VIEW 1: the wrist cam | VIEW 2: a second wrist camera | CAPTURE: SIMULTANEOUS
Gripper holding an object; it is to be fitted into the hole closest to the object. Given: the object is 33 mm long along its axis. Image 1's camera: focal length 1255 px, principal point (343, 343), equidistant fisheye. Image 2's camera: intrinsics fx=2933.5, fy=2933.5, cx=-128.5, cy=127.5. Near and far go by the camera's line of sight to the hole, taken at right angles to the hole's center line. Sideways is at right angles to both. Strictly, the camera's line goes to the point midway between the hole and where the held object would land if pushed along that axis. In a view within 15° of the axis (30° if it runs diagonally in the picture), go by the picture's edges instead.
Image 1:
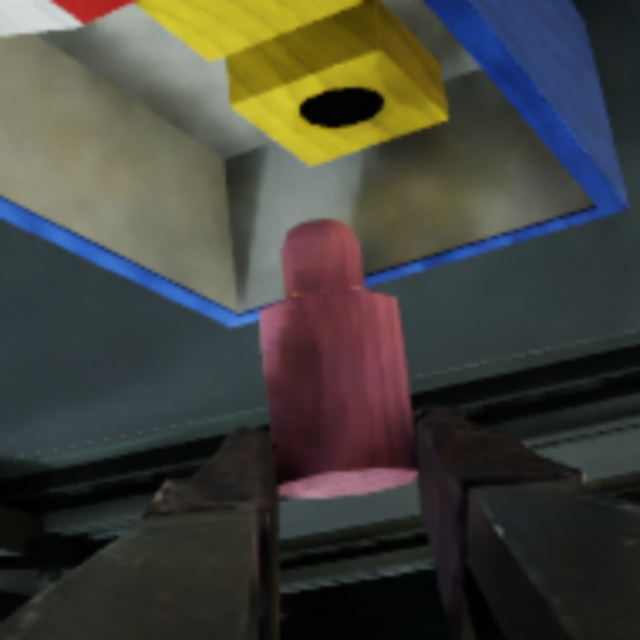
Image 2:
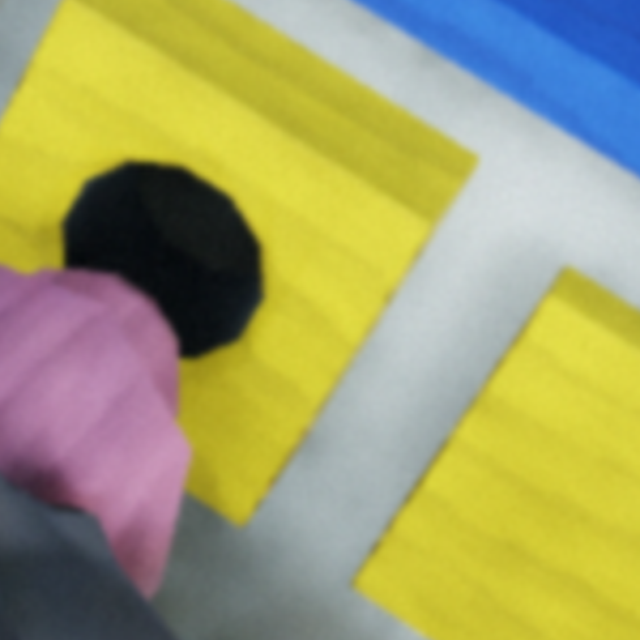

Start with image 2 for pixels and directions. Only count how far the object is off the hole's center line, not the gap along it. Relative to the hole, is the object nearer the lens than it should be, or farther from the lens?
Nearer

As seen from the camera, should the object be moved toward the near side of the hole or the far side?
far

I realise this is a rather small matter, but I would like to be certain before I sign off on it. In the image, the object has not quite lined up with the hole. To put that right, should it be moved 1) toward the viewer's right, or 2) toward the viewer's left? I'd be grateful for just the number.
2

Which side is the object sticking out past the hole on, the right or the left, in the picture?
right

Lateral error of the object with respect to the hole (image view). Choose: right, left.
Right

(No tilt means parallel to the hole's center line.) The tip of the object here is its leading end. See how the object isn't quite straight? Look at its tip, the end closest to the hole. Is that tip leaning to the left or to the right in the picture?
Right

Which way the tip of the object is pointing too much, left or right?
It points too much to the right.
